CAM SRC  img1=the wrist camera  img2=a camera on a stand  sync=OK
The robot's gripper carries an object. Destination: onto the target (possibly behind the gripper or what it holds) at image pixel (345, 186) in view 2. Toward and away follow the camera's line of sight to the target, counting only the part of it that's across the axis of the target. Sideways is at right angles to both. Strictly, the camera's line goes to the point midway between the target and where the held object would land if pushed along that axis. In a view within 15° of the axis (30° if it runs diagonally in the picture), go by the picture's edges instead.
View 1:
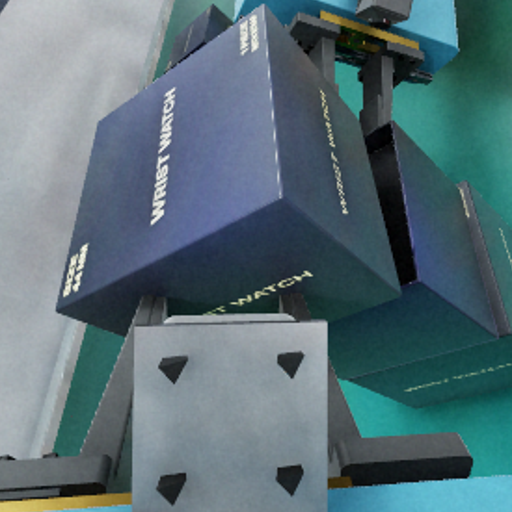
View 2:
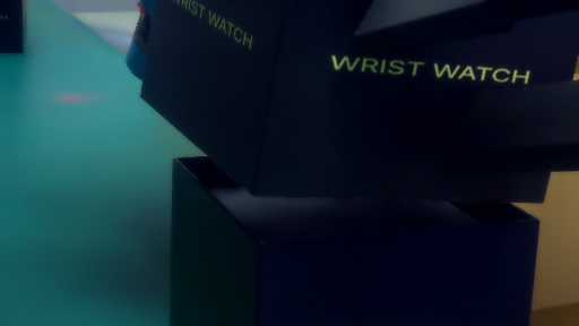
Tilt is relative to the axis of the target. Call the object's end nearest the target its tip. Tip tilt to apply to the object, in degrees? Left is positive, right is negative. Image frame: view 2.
-7°

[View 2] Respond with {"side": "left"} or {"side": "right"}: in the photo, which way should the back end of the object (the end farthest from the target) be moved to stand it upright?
{"side": "left"}

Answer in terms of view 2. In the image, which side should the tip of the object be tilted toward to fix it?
Right

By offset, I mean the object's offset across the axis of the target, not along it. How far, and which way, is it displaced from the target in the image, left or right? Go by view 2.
4.7 mm left

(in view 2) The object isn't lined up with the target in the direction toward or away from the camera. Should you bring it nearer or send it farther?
Farther

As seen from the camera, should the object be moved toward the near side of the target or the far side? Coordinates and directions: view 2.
far

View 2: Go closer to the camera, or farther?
Farther.
